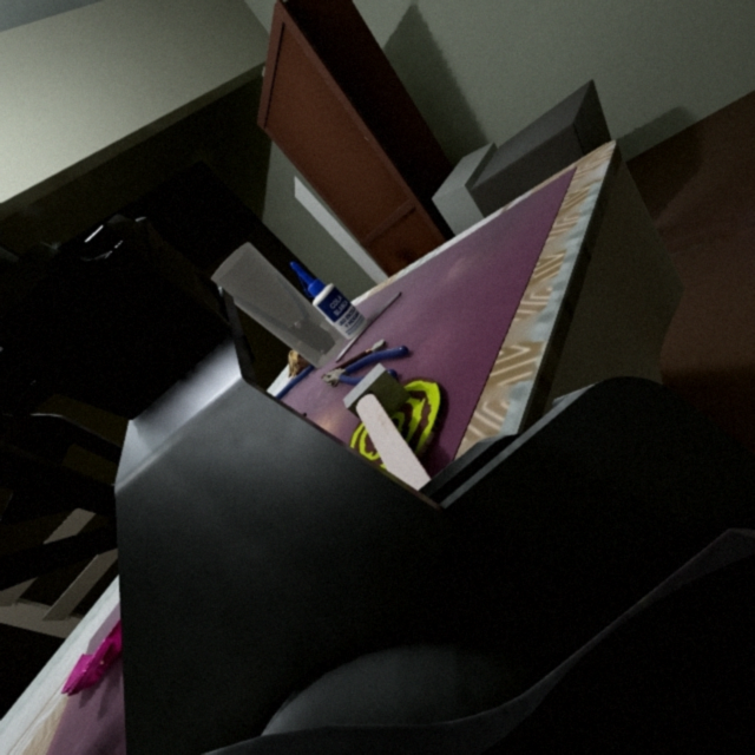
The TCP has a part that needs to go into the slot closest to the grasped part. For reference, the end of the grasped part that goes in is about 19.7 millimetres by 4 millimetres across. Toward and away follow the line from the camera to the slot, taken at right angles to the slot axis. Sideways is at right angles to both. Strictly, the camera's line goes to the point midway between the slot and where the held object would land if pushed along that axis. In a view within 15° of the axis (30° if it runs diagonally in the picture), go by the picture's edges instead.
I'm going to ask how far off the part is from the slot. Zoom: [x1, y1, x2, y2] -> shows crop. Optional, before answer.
[310, 360, 430, 480]
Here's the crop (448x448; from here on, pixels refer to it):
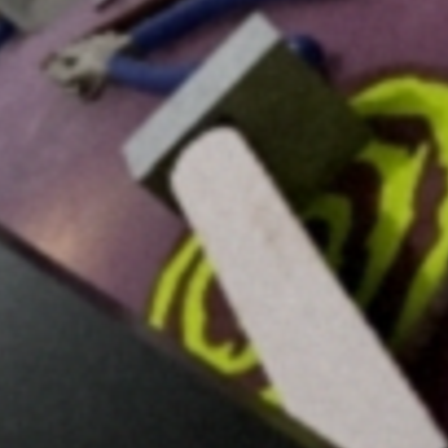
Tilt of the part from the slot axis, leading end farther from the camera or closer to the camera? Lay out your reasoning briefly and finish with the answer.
If it were straight, the part would be seen about 26° from end-on
It's seen about 33° from end-on
Its tail end leans 33 - 26 = 7° farther from the camera, so its leading end points closer to the camera
=> closer
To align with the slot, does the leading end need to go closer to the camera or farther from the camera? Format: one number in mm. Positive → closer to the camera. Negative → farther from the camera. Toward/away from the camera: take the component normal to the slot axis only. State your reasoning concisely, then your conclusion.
Leading end at (198, 146), slot at (201, 149)
Gap along the axis ≈ 2.3 mm
Pushed straight in, it lands at (196, 142)
Its miss has a component of 8.7 px closer to the camera
Scale that way ≈ 3.76 px/mm
Offset = 8.7 / 3.76 = 2.3 mm
=> -2.3
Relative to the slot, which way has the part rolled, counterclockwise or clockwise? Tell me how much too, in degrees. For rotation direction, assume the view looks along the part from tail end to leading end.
clockwise, 5 deg
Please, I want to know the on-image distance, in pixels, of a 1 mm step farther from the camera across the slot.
3.7
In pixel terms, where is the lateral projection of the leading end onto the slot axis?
(203, 153)
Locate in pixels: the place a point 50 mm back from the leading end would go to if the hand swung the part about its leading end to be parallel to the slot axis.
(255, 244)
